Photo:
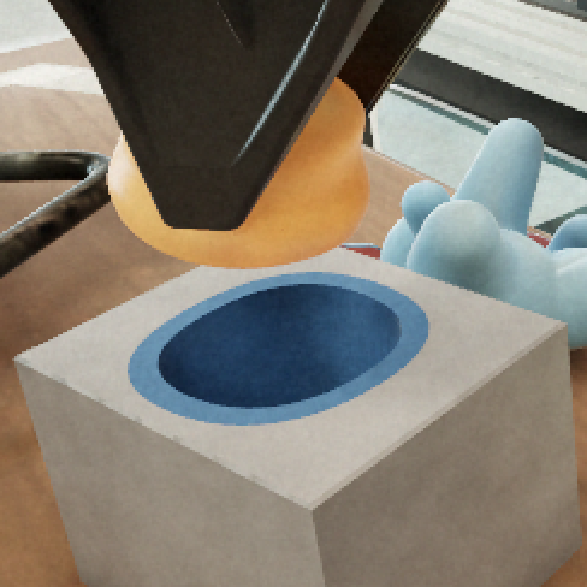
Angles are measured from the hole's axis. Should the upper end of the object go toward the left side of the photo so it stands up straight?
Yes
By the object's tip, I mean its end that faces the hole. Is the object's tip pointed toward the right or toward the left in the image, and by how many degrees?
Toward the left, 10°
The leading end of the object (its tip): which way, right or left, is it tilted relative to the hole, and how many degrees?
Left, 10°
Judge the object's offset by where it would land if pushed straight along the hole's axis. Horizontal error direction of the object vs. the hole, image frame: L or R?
L
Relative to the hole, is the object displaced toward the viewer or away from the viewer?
Toward the viewer
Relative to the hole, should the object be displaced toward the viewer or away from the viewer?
Away from the viewer
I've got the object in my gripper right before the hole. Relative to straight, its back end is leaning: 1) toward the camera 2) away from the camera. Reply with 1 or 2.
1
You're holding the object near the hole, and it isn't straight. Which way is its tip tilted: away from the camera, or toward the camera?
away
